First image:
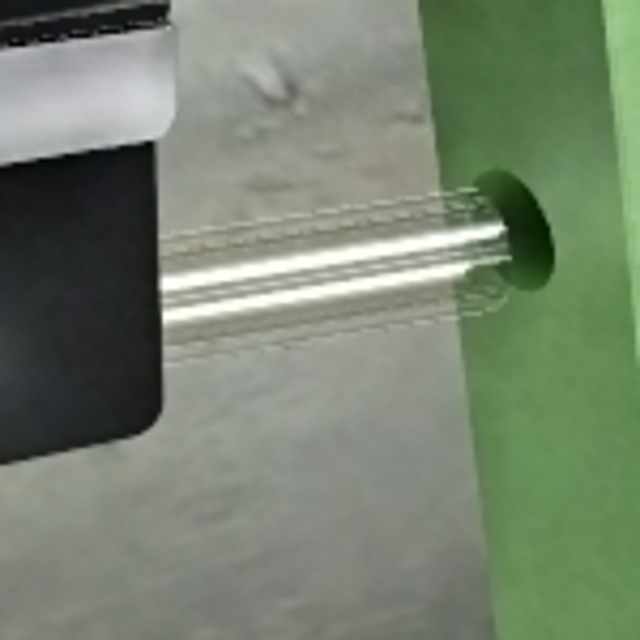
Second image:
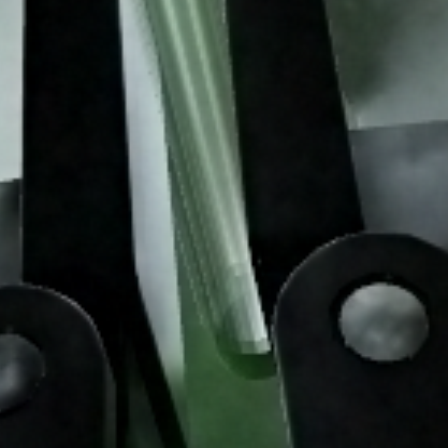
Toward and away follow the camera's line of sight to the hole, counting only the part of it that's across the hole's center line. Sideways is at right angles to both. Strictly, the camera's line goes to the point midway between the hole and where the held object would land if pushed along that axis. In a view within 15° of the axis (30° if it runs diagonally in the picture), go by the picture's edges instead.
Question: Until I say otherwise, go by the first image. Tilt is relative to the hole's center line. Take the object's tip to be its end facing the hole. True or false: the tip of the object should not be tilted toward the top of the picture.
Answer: False
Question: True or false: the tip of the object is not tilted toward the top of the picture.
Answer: True
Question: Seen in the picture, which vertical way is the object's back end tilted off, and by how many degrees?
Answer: Up, 14°
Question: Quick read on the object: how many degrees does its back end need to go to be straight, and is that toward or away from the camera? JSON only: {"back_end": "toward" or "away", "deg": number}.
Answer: {"back_end": "toward", "deg": 8}
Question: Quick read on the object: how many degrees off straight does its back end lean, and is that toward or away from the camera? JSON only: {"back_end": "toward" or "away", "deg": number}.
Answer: {"back_end": "away", "deg": 8}
